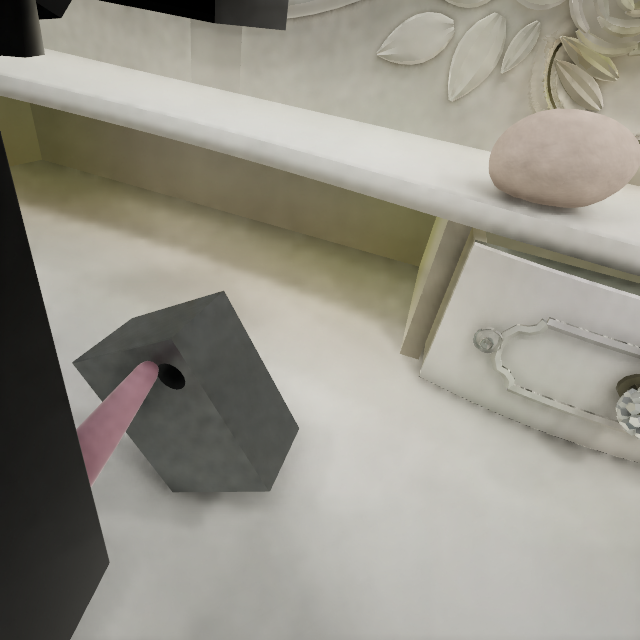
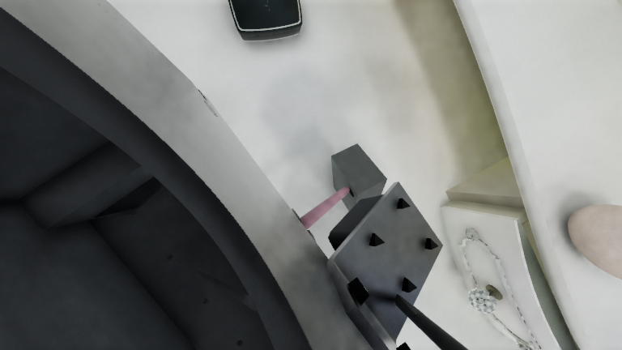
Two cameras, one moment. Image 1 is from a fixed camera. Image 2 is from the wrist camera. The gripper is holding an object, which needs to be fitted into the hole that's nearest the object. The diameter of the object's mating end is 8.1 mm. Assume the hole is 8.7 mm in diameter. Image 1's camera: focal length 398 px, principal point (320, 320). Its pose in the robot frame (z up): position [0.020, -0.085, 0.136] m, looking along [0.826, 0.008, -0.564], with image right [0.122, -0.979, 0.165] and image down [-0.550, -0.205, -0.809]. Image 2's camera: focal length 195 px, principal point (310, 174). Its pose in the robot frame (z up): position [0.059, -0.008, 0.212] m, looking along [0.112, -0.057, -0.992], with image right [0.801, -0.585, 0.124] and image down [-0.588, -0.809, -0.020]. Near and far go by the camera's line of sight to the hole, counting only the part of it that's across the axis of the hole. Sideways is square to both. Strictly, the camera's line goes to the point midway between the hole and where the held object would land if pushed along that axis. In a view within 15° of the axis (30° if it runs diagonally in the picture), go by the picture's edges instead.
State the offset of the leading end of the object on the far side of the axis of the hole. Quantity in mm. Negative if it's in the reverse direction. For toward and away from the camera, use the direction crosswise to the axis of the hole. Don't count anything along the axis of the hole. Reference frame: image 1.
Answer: 0.1
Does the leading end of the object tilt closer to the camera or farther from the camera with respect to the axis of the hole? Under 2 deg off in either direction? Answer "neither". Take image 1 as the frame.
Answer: farther
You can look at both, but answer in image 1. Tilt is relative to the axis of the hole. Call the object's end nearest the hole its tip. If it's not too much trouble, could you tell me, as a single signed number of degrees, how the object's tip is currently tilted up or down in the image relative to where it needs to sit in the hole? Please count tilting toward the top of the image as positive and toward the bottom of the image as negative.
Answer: +7°
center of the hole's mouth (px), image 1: (170, 376)
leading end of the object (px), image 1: (152, 365)
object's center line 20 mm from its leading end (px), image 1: (109, 420)
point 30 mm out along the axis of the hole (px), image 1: (83, 466)
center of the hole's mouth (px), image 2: (351, 192)
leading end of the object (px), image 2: (348, 188)
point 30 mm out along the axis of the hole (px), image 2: (318, 208)
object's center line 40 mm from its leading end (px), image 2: (309, 219)
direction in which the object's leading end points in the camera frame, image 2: [0.79, -0.59, 0.16]
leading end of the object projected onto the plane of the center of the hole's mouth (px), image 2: (349, 187)
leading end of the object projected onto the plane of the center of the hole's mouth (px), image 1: (155, 362)
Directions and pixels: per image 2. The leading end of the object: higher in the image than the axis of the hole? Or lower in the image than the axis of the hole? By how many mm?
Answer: higher, 3.9 mm
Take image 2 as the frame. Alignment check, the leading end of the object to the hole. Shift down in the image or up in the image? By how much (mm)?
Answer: down, 3.9 mm
